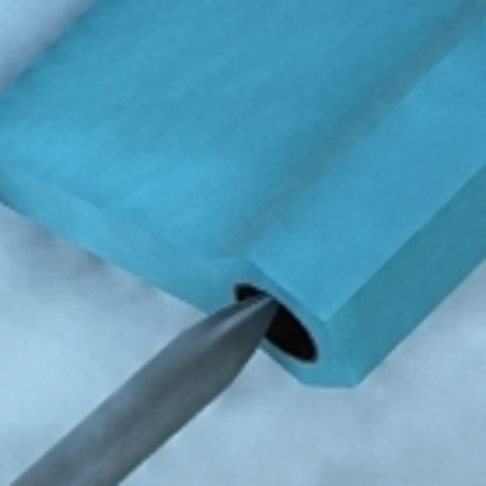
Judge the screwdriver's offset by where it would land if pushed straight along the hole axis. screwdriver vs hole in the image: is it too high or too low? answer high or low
high
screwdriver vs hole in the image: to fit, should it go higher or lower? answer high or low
low
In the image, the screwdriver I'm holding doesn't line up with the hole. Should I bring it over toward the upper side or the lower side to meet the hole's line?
lower
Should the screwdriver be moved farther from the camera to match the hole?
Yes
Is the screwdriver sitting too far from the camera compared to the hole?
No
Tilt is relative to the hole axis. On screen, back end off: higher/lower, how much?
Higher, 2°
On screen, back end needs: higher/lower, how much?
Lower, 2°
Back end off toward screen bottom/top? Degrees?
Toward screen top, 2°
